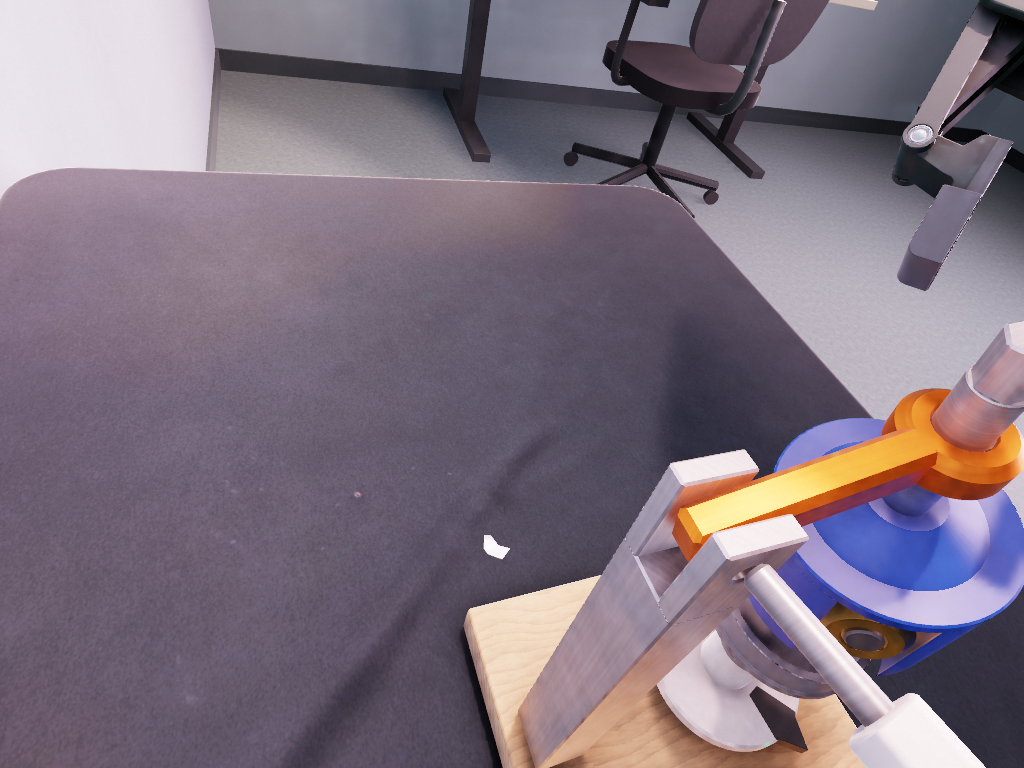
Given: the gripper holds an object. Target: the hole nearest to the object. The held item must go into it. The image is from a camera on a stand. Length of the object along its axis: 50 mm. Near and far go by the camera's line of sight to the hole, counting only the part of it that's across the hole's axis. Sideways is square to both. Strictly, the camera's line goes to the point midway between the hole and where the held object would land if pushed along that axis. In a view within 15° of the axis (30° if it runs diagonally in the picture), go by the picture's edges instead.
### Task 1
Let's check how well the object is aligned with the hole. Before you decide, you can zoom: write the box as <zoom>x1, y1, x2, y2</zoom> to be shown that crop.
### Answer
<zoom>680, 470, 950, 740</zoom>
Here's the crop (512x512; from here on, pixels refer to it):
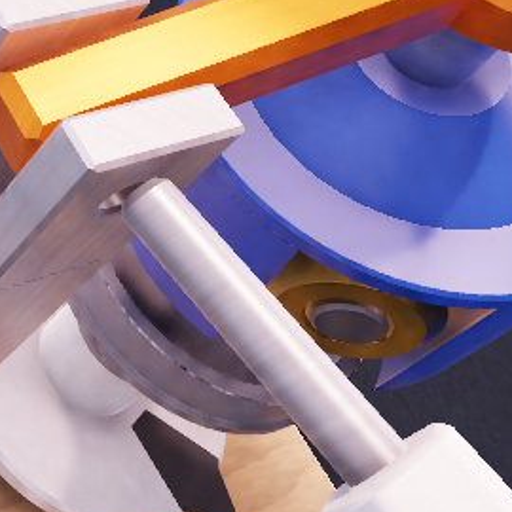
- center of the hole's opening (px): [126, 195]
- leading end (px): [138, 191]
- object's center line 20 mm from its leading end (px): [302, 378]
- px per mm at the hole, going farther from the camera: 2.5
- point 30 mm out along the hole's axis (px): [318, 506]
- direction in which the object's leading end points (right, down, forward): [-0.50, -0.66, 0.56]
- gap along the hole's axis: 1.8 mm
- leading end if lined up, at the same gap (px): [136, 211]
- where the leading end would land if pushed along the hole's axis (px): [128, 174]
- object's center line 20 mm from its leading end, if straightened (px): [268, 398]
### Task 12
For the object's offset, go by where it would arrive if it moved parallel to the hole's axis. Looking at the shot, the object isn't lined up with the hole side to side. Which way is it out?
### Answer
Right
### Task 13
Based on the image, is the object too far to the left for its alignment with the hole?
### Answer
No
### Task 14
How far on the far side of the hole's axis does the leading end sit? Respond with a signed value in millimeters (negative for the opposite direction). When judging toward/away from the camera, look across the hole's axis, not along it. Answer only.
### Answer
-6.7
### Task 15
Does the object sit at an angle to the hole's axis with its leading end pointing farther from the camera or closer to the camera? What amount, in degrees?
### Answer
6 deg closer
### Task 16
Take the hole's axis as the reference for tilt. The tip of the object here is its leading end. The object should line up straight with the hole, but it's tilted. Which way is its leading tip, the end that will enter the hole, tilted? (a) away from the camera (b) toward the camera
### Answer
b
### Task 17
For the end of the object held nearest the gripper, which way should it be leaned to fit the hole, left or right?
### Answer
left
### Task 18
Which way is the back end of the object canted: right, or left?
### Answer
It's canted right.
